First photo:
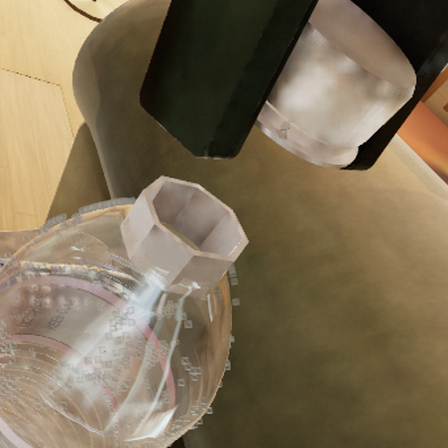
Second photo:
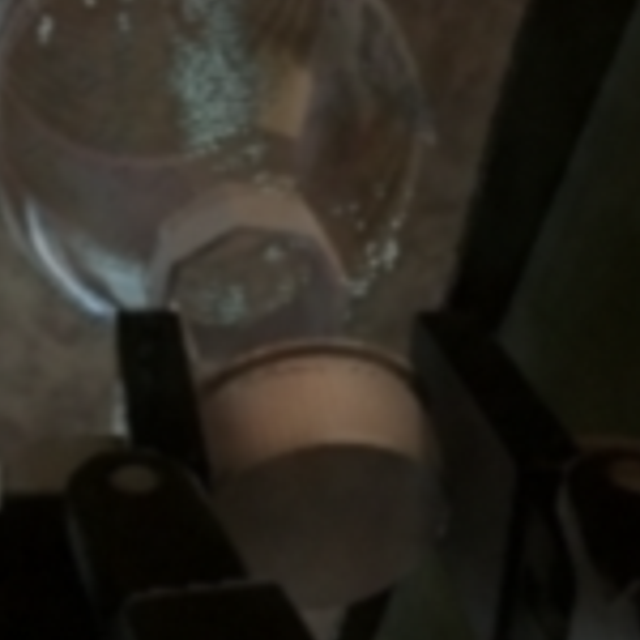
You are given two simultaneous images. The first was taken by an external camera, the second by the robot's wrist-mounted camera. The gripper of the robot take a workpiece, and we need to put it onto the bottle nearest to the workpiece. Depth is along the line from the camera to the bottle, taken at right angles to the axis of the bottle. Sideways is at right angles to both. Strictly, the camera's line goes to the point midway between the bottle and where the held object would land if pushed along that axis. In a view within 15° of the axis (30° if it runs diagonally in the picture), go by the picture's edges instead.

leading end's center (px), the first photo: (283, 101)
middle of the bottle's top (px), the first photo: (196, 216)
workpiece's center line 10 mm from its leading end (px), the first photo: (331, 51)
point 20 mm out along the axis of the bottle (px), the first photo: (256, 137)
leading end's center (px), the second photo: (297, 438)
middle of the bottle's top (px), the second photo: (250, 308)
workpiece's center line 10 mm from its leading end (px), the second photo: (316, 505)
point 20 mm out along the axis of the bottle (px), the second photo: (280, 403)
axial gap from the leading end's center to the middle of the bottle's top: 2.7 cm
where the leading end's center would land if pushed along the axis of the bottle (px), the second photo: (255, 305)
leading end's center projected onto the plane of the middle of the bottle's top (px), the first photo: (197, 215)
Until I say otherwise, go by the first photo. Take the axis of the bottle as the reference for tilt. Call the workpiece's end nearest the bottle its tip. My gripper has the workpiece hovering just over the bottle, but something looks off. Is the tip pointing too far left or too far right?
Too far left.
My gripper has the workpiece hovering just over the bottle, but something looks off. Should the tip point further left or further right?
Further right.
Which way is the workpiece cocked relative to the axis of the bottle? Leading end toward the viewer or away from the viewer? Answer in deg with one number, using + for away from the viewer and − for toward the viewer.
4
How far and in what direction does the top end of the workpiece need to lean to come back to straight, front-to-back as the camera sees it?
4° away from the camera
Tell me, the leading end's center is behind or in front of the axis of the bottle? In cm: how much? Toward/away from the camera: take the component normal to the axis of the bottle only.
behind, 0.1 cm
